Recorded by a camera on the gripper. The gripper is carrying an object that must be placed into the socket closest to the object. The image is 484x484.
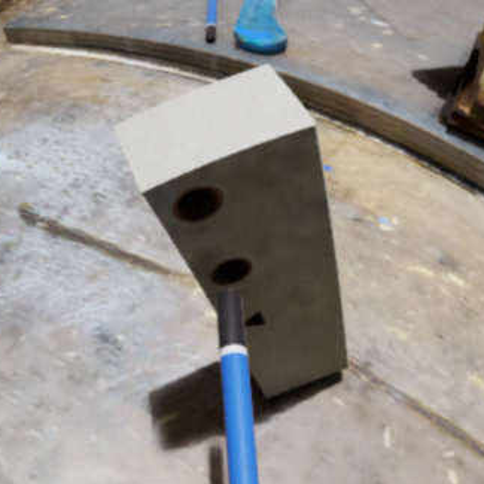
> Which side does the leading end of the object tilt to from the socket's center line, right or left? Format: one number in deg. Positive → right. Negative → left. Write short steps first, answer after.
Leading end at (228, 293)
50 mm back along its center line: (241, 453)
If it were straight, that would be at (289, 444)
The difference has a component of 47.7 px left
At about 3.88 px/mm, that's 47.7 / 3.88 = 12.3 mm
Its rear end leans asin(12.3 / 50) = 14° that way, so its leading end points right
Final answer: 14

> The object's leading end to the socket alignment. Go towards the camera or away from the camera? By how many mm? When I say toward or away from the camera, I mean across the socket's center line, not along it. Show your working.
Leading end at (228, 293), socket at (231, 271)
Gap along the axis ≈ 5.6 mm
Pushed straight in, it lands at (222, 279)
Its miss has a component of 3.1 px away from the camera
Scale that way ≈ 1.91 px/mm
Offset = 3.1 / 1.91 = 1.6 mm
Final answer: towards, 1.6 mm
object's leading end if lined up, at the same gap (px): (237, 286)
